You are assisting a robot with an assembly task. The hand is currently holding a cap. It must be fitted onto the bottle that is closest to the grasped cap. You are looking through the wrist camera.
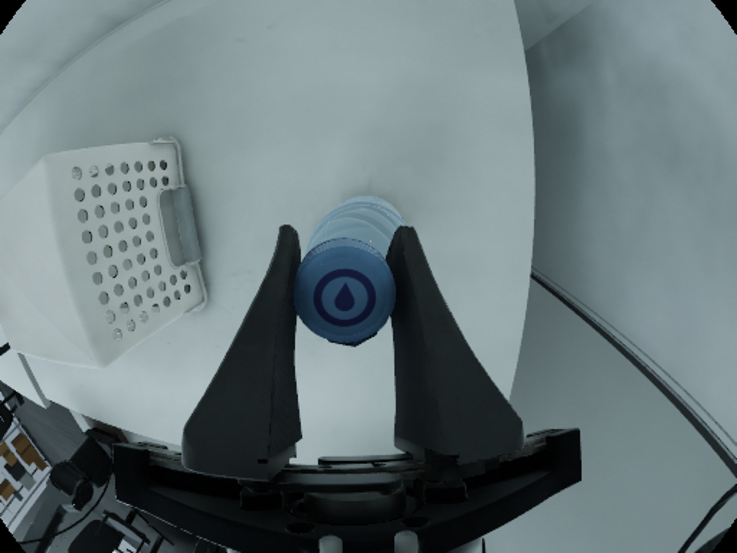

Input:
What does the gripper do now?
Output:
Tilt the cap's back end 7.2 degrees to the left and 2.6 degrees away from the viewer, pivoting on its leading end. Move the cap 4.0 mm to the right and 13.2 mm away from the viewer. Then slide it straight on.
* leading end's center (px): (343, 283)
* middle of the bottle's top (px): (346, 316)
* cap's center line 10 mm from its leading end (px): (344, 294)
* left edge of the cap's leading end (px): (297, 272)
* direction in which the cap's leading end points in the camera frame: [-0.10, -0.32, 0.94]
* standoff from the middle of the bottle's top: 2.8 mm
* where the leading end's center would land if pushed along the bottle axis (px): (344, 280)
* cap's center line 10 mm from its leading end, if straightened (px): (340, 294)
